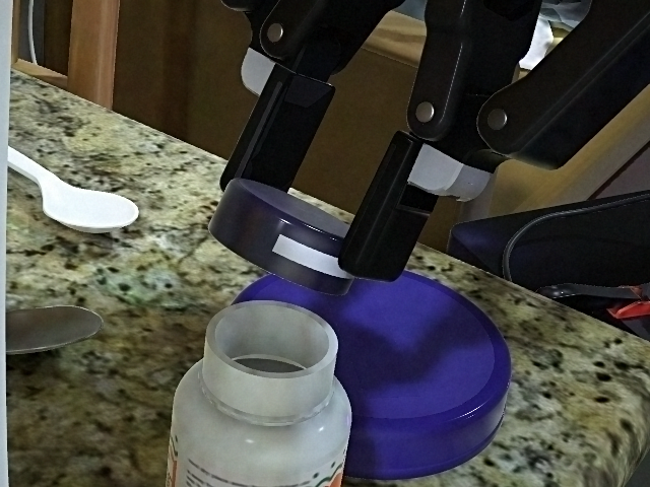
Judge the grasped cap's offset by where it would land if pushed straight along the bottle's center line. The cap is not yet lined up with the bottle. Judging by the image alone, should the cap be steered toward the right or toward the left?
Toward the right
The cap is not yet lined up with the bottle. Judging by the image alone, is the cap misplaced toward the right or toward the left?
Toward the left
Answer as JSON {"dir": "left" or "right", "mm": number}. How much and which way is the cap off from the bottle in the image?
{"dir": "left", "mm": 1}
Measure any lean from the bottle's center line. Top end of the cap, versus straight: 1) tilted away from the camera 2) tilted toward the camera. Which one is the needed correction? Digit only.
2
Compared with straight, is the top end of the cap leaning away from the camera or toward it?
Away
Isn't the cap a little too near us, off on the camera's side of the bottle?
Yes
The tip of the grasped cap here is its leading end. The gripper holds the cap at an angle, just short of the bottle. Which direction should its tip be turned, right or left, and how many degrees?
Right, 18 degrees
